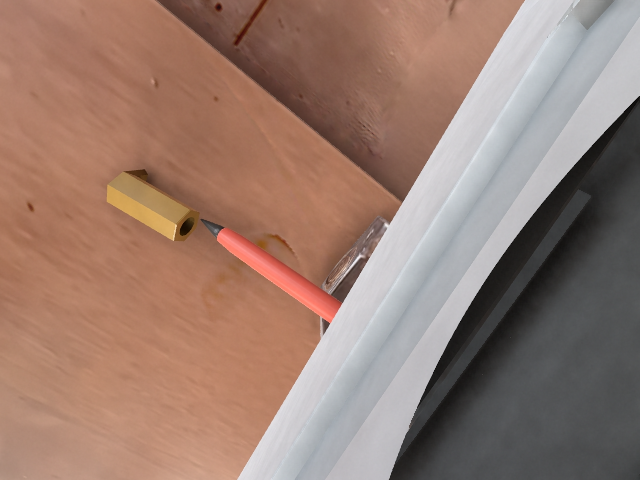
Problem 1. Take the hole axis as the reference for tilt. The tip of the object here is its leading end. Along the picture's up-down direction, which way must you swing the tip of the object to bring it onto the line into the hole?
Downward
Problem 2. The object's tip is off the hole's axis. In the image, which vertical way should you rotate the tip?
Down
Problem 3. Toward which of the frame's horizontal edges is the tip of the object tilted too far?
Toward the top edge
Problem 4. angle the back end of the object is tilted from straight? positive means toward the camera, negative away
+10°
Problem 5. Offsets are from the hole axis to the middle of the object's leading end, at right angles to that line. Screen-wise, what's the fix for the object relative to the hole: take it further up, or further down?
Take it further down on the screen.
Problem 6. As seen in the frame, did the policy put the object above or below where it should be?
Above
